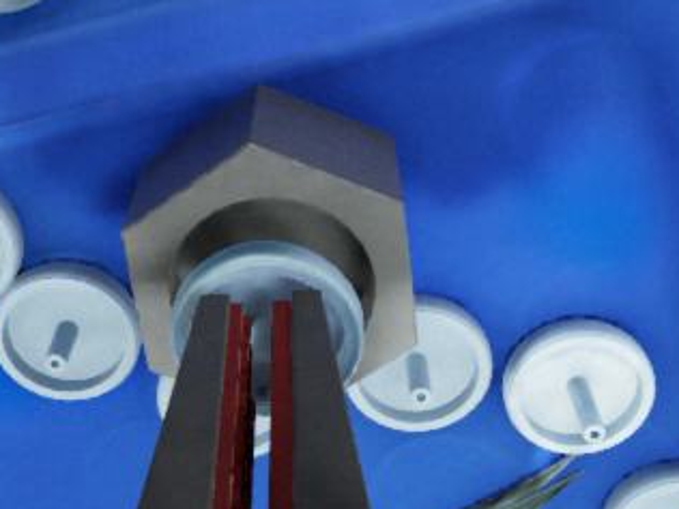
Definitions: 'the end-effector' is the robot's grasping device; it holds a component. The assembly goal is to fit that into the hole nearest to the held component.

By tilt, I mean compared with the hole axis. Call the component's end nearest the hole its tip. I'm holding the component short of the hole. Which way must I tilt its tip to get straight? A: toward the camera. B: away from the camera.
B
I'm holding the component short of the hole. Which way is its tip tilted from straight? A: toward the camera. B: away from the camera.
A
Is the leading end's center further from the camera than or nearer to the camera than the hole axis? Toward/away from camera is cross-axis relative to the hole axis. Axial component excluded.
Nearer
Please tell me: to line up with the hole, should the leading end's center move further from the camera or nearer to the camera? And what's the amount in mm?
Further, 3 mm
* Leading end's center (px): (268, 317)
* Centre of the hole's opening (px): (271, 291)
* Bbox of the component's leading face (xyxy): [178, 240, 358, 390]
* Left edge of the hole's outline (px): (168, 282)
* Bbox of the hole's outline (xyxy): [168, 197, 375, 378]
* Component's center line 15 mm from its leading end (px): (263, 374)
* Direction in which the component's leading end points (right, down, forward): [0.03, -0.40, 0.92]
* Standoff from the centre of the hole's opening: 13 mm
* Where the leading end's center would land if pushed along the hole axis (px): (271, 277)
